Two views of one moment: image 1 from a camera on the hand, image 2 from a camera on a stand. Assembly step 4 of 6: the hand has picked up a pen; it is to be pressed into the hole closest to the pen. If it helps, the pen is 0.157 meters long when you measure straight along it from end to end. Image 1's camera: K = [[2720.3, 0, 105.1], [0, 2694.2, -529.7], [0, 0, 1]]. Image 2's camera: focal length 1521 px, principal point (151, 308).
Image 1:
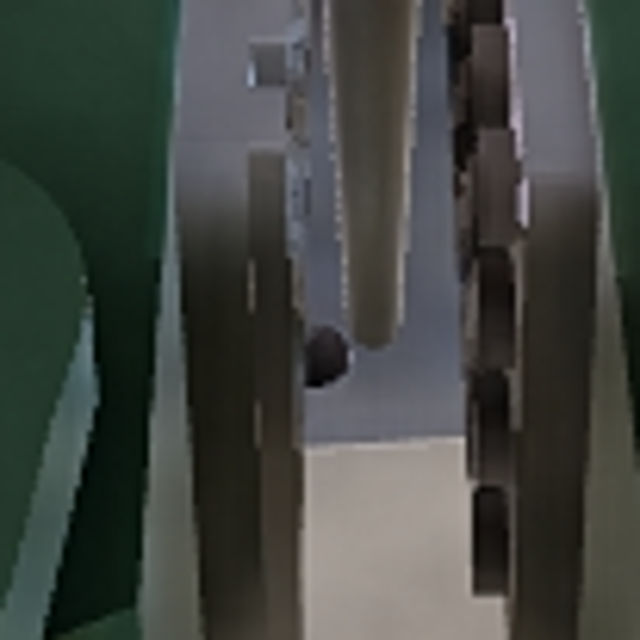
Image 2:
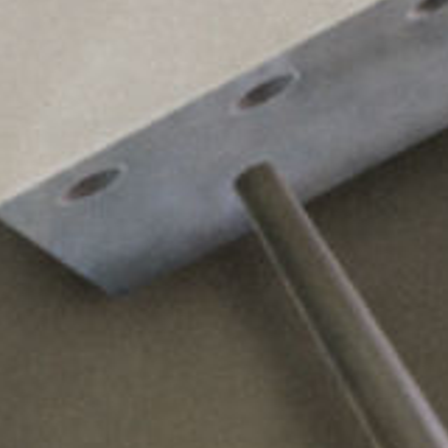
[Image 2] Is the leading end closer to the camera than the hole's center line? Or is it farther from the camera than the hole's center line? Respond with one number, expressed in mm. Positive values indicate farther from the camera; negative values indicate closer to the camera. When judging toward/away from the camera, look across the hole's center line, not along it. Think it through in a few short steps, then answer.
Image 2: leading end at (247, 167), hole at (264, 92)
Image 1: leading end at (373, 330), hole at (311, 354)
Let g be the gap along the axis, d the offset away from image 2's camera, and s the offset to the right in image 2
s ≈ -4.1 mm
In image 2 it looks 4.6 mm out along the axis: 0.97 g + 0.26 d = 4.6
In image 1 it looks 1.8 mm out along the axis: 0.64 g + 0.76 d - 0.11 s = 1.8
Solving: g = 5.5 mm, d = -2.9 mm
Answer: -2.9
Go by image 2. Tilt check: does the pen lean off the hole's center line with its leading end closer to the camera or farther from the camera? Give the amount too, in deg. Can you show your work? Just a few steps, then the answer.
If it were straight, the pen would be seen about 77° from end-on
It's seen about 67° from end-on
Its rear end leans 77 - 67 = 10° closer to the camera, so its leading end points farther from the camera
Answer: farther, 10 degrees
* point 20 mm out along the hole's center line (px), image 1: (312, 165)
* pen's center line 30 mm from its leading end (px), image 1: (371, 91)
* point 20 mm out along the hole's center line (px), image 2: (377, 303)
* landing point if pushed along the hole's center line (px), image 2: (216, 108)
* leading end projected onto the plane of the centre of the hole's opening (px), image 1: (372, 381)
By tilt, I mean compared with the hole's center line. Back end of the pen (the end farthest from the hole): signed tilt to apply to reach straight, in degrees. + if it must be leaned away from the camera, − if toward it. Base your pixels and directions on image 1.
10°
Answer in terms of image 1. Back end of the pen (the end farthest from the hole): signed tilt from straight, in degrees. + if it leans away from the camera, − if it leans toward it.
-10°
